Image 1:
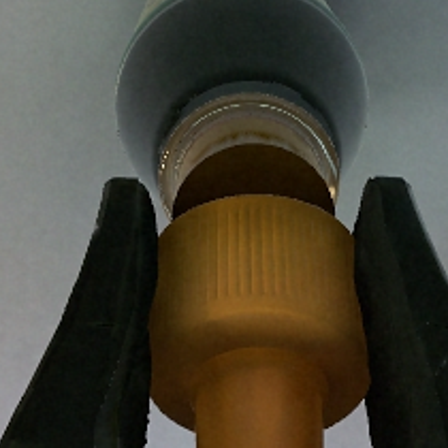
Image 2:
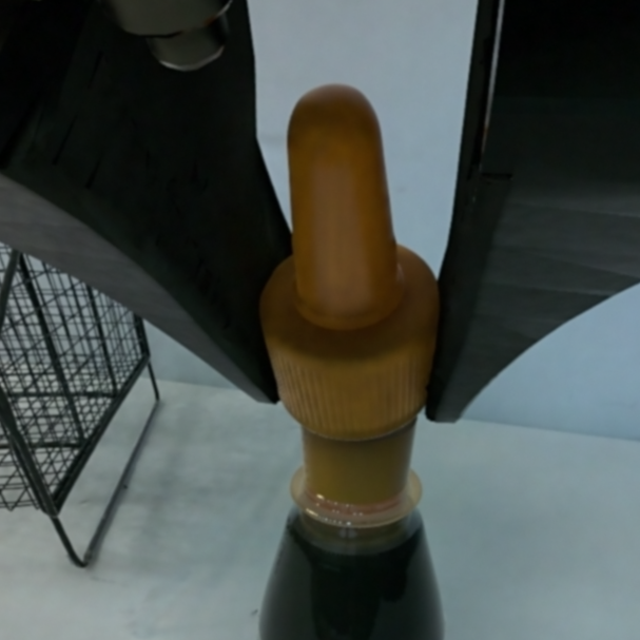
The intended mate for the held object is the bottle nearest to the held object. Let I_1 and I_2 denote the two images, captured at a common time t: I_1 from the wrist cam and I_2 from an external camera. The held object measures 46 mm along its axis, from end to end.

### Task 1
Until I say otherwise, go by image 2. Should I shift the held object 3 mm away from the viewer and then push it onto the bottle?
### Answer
Not yet. Tilt the held object's tail end 5° to the right and 25° away from the viewer, pivoting on its leading end. Then make that move, and push it straight on.
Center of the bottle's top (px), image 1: [253, 222]
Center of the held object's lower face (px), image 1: [254, 267]
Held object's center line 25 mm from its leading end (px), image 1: [259, 423]
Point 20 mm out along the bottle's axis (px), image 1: [259, 278]
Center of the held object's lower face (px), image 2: [356, 377]
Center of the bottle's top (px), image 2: [358, 413]
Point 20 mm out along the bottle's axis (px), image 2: [361, 314]
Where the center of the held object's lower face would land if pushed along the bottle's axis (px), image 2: [354, 419]
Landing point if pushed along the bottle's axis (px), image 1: [252, 242]
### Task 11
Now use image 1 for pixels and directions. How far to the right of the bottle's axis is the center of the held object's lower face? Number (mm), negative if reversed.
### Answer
0
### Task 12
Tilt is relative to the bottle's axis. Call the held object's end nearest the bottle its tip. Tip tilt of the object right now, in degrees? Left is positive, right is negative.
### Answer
-3°
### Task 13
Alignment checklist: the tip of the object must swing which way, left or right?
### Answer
left
